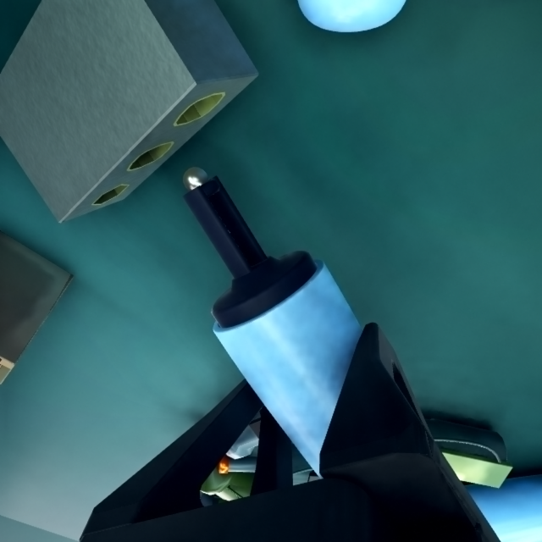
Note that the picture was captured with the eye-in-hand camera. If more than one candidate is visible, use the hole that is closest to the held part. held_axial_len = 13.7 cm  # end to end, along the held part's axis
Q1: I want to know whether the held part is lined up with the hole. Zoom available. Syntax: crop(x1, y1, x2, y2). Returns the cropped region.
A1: crop(110, 100, 300, 290)
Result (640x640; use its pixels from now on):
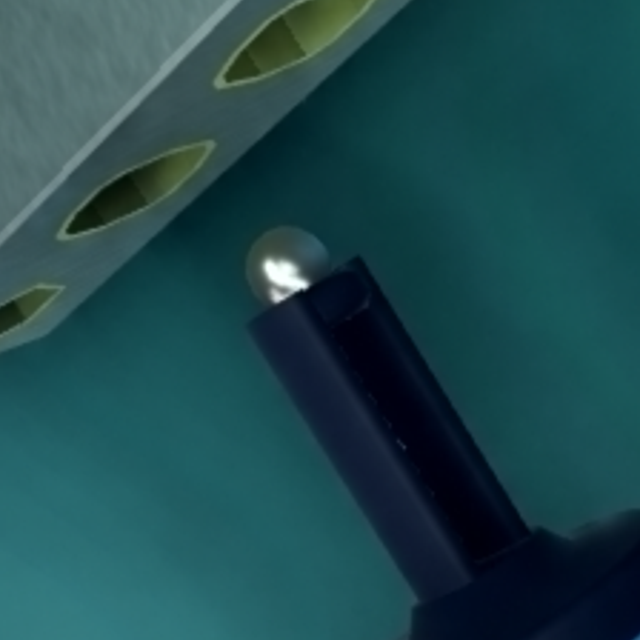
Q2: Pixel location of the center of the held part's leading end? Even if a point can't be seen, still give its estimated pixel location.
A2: [266, 232]
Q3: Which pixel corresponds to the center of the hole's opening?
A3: [136, 190]
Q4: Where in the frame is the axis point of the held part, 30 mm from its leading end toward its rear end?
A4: [447, 521]
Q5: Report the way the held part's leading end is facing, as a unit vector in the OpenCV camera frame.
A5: [-0.52, -0.84, -0.19]
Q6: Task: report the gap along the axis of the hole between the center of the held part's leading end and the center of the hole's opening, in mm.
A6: 9.3 mm
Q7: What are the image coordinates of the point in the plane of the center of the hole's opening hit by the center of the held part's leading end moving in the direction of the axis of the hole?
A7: [207, 140]
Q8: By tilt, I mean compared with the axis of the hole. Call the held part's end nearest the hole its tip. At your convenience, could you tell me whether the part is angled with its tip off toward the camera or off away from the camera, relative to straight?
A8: Toward
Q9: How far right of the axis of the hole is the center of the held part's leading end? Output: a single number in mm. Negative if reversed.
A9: 7.5
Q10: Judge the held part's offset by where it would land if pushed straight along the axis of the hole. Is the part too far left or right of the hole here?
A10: right
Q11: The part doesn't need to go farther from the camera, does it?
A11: Yes, it does.
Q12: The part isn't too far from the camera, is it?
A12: No, it isn't.
